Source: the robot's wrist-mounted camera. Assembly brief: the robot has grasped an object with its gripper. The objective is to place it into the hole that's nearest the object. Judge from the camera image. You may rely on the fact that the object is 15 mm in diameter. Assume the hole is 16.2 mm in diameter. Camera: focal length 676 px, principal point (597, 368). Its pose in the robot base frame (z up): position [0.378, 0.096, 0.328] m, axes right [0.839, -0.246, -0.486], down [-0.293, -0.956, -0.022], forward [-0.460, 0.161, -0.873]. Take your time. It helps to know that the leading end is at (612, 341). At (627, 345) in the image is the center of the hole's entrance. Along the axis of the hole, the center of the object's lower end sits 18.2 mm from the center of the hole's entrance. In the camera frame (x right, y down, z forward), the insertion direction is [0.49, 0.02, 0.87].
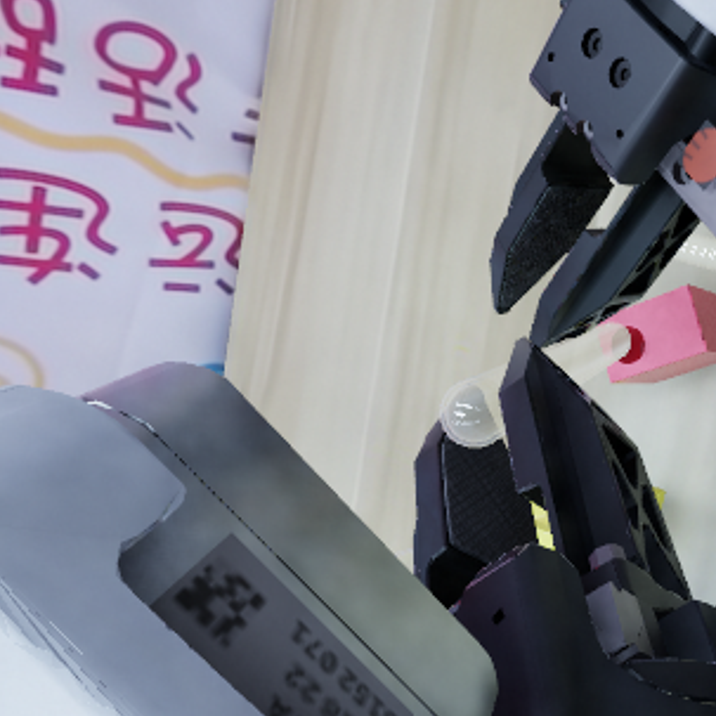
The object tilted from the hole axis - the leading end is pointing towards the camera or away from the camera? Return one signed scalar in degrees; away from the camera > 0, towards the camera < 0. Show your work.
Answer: Leading end at (612, 341)
50 mm back along its center line: (584, 356)
If it were straight, that would be at (543, 332)
The difference has a component of 38.6 px towards the camera
At about 2.54 px/mm, that's 38.6 / 2.54 = 15.2 mm
Its rear end leans asin(15.2 / 50) = 18° that way, so its leading end points away from the camera
Answer: 18
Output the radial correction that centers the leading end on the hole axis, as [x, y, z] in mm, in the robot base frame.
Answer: [-2.4, 0.1, 0.0]
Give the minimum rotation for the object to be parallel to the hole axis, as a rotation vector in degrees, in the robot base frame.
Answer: [-14, -13, 0]
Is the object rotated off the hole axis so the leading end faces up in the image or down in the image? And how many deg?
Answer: up, 7°
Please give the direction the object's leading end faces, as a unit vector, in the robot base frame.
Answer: [-0.23, 0.24, -0.94]
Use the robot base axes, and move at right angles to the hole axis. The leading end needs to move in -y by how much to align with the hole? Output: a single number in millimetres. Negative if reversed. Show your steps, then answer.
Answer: Move down in the image ≈ 0.9 mm, along [-0.41, -0.91, 0.00]
Move away from the camera ≈ 2.2 mm, along [-0.91, 0.41, 0.00]
y: 0.9 × -0.91 + 2.2 × 0.41 = 0.1 mm
Answer: -0.1
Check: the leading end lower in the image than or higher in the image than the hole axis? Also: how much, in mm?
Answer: higher, 0.9 mm
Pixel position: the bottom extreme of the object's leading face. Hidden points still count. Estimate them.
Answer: (611, 359)
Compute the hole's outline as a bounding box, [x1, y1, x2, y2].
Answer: [611, 326, 645, 364]
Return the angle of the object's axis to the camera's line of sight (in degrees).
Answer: 12°
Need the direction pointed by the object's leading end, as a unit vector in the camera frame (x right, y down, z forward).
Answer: [0.21, -0.14, 0.97]
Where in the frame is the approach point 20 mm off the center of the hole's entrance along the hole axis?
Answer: (605, 342)
